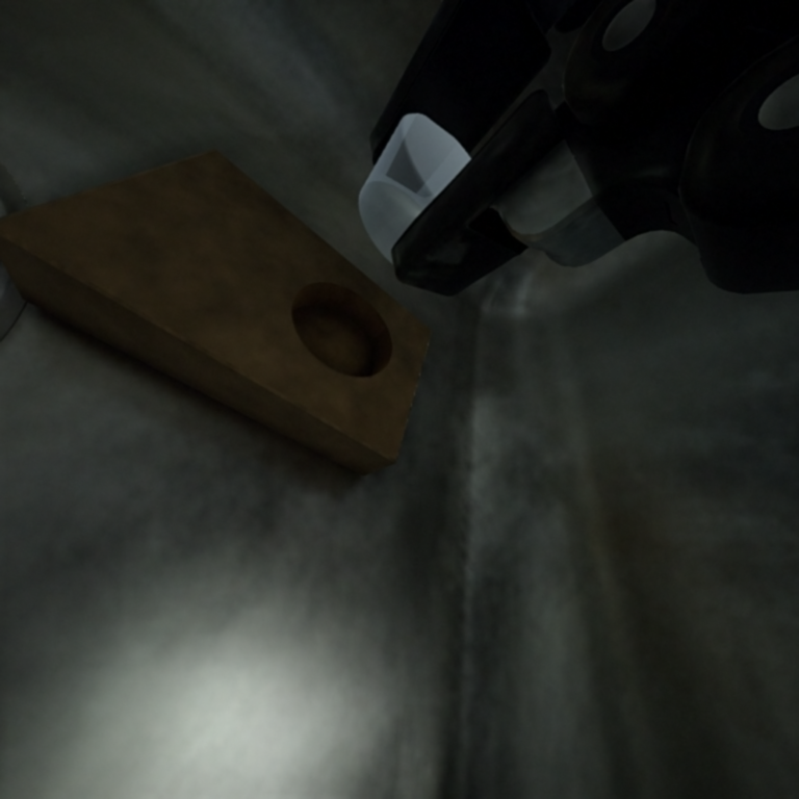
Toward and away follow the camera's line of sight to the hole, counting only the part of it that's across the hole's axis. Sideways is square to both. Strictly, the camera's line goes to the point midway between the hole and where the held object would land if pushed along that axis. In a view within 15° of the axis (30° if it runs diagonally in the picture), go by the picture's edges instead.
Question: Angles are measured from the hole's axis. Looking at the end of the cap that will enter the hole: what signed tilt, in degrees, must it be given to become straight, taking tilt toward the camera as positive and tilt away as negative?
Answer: 7.4°

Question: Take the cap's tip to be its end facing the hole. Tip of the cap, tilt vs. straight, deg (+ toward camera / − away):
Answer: -7.4°

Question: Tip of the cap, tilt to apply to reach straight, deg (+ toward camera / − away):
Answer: 7.4°

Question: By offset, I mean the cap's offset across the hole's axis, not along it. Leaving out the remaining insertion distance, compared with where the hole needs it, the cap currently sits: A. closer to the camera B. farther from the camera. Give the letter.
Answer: B

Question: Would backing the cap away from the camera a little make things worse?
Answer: Yes

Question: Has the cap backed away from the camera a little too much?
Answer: Yes
